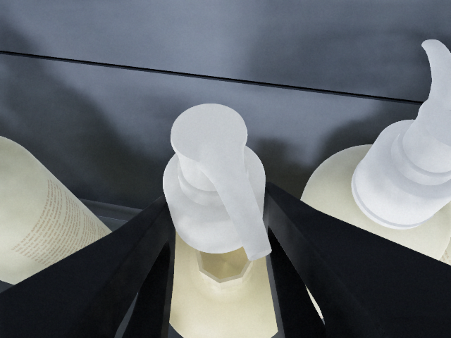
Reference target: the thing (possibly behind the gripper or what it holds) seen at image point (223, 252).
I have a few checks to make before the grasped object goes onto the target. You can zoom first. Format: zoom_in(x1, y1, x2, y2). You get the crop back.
zoom_in(30, 58, 310, 338)
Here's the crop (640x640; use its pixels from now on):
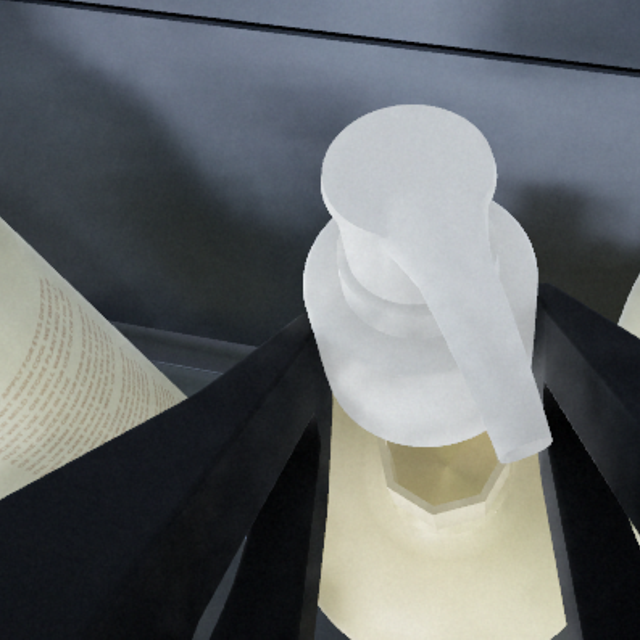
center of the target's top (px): [442, 445]
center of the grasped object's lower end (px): [428, 347]
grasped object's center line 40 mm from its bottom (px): [407, 164]
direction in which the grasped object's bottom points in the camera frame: [0.04, 0.56, 0.83]
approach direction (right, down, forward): [0.04, 0.46, 0.89]
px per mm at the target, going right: 5.6
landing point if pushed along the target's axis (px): [440, 419]

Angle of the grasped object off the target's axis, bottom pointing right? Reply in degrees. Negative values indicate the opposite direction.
-1.4

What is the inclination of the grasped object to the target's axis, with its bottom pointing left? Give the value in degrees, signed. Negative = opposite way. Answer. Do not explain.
1.4

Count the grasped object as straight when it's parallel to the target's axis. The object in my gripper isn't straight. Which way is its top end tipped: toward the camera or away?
Away from the camera.

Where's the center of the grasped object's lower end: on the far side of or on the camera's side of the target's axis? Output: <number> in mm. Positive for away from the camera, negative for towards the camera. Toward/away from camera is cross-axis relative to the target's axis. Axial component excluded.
4.7
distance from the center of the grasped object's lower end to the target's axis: 4.7 mm
